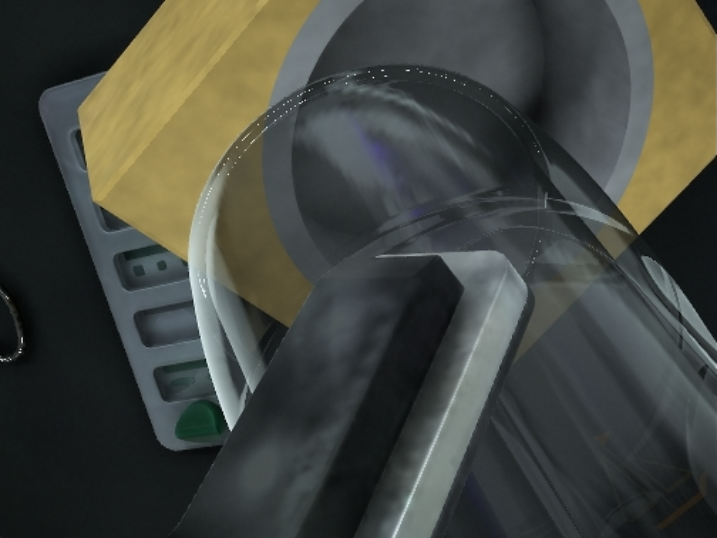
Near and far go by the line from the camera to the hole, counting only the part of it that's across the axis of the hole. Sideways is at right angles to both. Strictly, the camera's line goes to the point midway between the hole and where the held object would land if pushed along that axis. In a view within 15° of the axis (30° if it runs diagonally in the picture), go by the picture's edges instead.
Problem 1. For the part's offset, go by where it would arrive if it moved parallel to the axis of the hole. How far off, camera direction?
5 mm too close to the camera.
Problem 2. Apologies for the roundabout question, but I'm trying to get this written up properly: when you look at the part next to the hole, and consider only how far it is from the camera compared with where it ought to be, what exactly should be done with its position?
Move it farther from the camera
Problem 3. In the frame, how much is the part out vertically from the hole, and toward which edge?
29 mm, toward the bottom edge
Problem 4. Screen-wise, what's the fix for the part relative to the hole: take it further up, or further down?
Take it further up on the screen.
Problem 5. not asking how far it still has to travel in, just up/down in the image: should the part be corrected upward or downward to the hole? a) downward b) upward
b
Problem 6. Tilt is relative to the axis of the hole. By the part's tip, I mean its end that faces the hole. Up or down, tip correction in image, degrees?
Down 5°
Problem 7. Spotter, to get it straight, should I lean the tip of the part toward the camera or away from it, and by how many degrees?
Toward the camera, 2°
